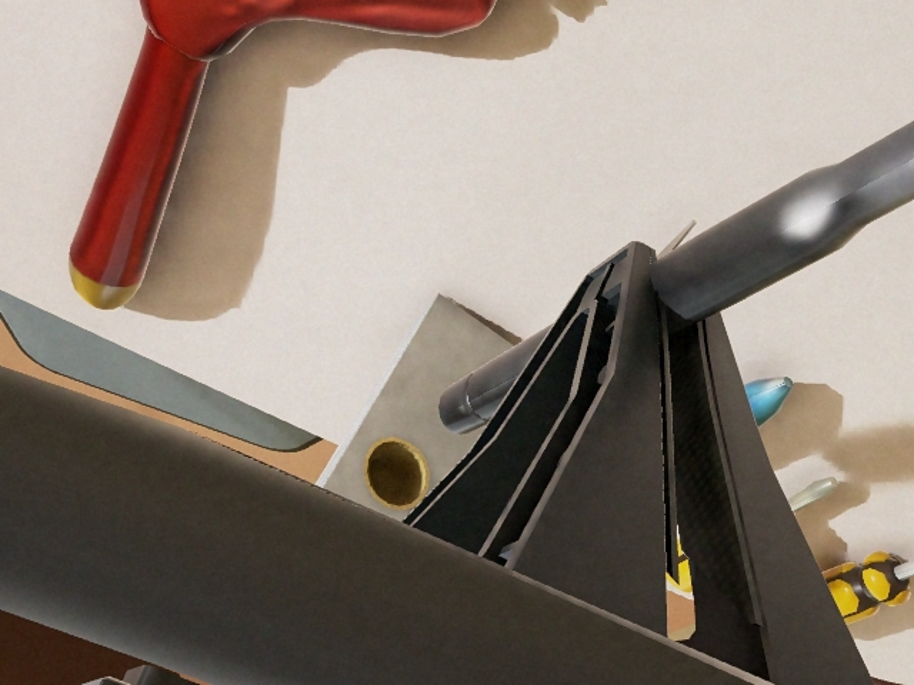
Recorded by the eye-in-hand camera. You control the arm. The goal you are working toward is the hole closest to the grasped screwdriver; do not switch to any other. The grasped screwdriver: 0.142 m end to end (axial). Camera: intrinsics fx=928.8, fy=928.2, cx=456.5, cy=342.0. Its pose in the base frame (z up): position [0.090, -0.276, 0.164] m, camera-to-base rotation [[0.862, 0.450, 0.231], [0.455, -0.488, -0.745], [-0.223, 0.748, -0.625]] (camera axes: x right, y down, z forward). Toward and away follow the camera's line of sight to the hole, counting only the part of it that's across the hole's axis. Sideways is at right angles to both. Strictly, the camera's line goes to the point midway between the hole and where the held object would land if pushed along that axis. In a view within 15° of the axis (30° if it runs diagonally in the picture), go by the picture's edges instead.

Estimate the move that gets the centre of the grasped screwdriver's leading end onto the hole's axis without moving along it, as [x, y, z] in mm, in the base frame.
[-0.5, 0.0, 2.9]
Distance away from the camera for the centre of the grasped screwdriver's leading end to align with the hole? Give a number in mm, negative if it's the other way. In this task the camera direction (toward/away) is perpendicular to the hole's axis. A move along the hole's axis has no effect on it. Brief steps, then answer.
Leading end at x=458, y=409, hole at x=396, y=473
Gap along the axis ≈ 28.8 mm
Pushed straight in, it lands at x=401, y=463
Its miss has a component of 10.2 px farther from the camera
Scale that way ≈ 3.63 px/mm
Offset = 10.2 / 3.63 = 2.8 mm
=> -2.8
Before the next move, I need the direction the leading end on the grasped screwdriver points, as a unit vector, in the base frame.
[-0.05, -0.98, -0.21]
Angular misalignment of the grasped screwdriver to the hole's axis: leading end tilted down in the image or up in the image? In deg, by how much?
8° up
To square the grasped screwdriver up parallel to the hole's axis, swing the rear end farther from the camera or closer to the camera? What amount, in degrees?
10° farther
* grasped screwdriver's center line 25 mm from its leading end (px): x=517, y=377
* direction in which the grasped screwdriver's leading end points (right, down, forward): [-0.44, 0.30, 0.85]
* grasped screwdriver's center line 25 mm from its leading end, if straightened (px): x=518, y=352
